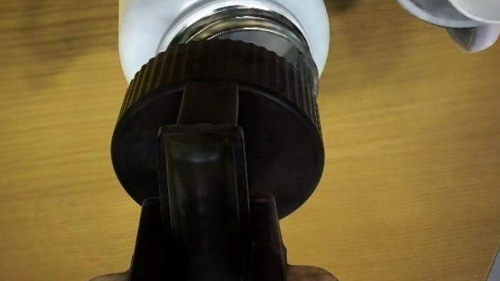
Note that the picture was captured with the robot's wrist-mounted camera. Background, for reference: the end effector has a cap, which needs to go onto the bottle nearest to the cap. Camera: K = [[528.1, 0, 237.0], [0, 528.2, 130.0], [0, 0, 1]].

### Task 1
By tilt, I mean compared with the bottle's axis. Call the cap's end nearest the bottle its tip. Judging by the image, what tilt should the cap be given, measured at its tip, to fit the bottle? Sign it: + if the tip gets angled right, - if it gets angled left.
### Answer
-11°
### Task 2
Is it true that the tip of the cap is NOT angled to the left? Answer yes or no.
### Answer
yes
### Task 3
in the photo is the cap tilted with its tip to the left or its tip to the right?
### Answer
right
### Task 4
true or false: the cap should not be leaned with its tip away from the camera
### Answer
false
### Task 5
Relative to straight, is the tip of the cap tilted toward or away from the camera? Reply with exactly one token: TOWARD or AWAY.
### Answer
TOWARD
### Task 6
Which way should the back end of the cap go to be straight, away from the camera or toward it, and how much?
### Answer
Toward the camera, 2 degrees.
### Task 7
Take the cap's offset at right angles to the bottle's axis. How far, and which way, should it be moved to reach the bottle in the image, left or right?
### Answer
10.1 mm right
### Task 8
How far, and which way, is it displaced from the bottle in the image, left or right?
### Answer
10.1 mm left
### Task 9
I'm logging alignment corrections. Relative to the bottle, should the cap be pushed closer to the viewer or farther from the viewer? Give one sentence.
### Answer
It should be pushed farther from the viewer.
